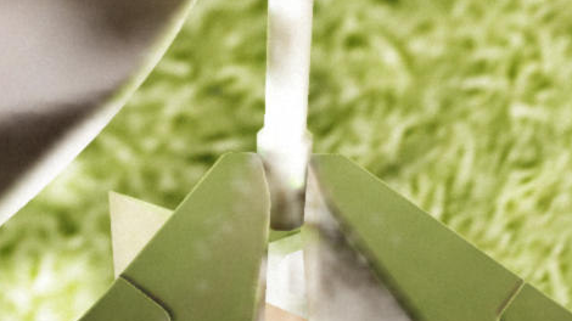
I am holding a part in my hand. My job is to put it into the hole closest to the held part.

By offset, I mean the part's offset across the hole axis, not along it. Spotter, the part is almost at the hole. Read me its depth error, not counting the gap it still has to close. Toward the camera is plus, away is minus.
-3.4 mm
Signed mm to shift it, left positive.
-4.2 mm
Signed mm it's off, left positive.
4.2 mm
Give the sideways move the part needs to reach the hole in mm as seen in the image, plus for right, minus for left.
+4.2 mm
